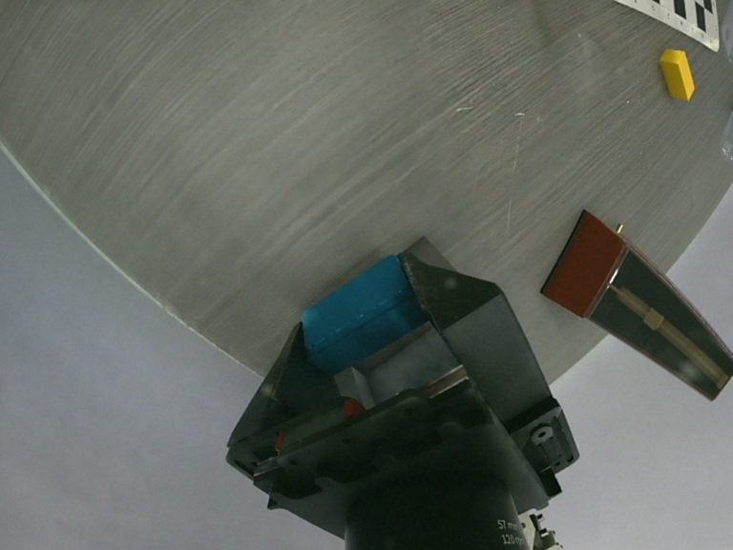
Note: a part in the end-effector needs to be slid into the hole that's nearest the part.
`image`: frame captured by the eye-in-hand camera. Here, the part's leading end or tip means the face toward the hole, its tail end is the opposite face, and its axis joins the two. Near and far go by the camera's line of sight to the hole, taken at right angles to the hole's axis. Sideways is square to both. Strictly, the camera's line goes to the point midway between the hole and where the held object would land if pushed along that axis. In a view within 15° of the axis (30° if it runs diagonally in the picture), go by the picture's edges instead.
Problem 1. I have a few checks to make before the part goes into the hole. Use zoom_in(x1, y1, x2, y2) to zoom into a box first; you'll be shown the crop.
zoom_in(300, 240, 540, 480)
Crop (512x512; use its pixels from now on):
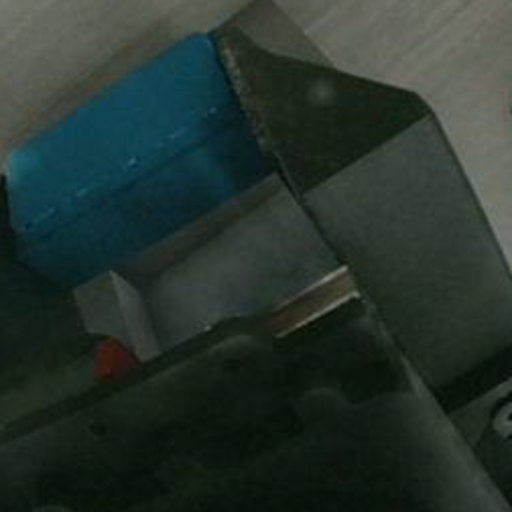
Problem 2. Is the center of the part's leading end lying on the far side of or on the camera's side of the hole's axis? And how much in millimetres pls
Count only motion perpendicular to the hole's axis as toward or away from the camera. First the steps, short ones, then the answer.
Leading end at (162, 182), hole at (229, 244)
Gap along the axis ≈ 19.0 mm
Pushed straight in, it lands at (201, 220)
Its miss has a component of 37.0 px away from the camera
Scale that way ≈ 2.81 px/mm
Offset = 37.0 / 2.81 = 13.2 mm
Answer: Far side, 13.2 mm
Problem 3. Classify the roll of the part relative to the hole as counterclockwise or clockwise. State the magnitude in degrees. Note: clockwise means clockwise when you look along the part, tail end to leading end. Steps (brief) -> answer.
Across its leading end, its midline runs from (60, 243) to (272, 114)
Matched to the hole, that would run from (62, 252) to (267, 106)
So it's rolled about 6° clockwise
Answer: Clockwise, 6°
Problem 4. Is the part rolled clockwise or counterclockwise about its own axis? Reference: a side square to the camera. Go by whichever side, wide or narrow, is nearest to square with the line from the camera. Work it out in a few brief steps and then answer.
Across its leading end, its midline runs from (60, 243) to (272, 114)
Square to the camera, that would run from (72, 274) to (250, 89)
So it's rolled about 21° clockwise
Answer: Clockwise
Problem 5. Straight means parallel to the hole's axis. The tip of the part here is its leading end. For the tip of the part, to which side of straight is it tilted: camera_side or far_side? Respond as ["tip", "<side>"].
["tip", "far_side"]
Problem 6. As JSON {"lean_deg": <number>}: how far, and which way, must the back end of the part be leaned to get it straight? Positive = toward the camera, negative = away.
{"lean_deg": -4}
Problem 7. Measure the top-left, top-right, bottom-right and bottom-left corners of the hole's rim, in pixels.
(109, 268), (308, 124), (373, 210), (141, 369)
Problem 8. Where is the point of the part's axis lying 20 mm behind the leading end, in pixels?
(116, 139)
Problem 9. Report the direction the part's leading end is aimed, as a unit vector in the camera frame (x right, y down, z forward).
[0.54, 0.60, 0.60]
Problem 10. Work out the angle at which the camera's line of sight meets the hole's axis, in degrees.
42°
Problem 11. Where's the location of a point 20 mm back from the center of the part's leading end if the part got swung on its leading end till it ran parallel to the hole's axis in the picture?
(113, 137)
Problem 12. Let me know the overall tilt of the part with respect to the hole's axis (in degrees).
4°
